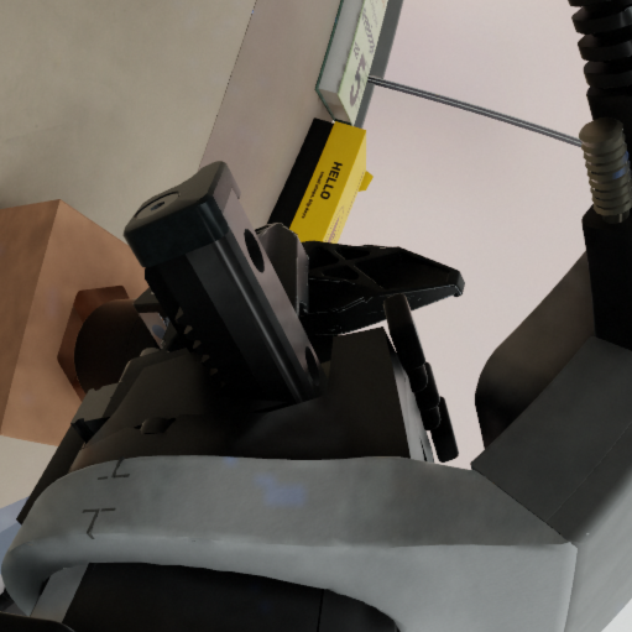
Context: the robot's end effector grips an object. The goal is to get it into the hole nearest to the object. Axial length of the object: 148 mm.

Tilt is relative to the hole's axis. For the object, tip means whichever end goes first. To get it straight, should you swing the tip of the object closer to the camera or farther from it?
closer

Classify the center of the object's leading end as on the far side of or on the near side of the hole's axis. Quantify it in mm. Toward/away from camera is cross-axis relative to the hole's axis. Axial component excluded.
Near side, 1 mm

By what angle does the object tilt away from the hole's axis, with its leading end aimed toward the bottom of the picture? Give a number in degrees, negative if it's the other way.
0.4

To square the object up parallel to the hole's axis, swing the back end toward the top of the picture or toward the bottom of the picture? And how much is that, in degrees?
Down, 0.4°

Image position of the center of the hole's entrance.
(106, 346)

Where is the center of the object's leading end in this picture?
(119, 355)

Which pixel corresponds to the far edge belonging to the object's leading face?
(161, 357)

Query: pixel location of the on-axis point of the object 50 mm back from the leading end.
(204, 360)

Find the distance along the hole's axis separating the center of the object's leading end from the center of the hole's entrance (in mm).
9 mm

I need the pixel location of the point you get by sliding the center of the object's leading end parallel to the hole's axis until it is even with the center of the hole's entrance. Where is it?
(104, 354)

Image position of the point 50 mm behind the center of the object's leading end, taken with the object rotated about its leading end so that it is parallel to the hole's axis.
(222, 361)
